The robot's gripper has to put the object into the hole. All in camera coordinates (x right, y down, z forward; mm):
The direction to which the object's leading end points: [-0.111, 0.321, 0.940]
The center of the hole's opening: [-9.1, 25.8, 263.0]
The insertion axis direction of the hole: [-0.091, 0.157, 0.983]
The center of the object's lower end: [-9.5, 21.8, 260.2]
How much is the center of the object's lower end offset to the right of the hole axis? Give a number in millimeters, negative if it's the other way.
-0.7
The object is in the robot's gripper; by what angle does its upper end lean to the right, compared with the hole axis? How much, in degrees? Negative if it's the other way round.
1
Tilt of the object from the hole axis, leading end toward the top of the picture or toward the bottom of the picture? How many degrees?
10 degrees down
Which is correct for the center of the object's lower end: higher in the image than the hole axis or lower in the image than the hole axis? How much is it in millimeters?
3.5 mm higher
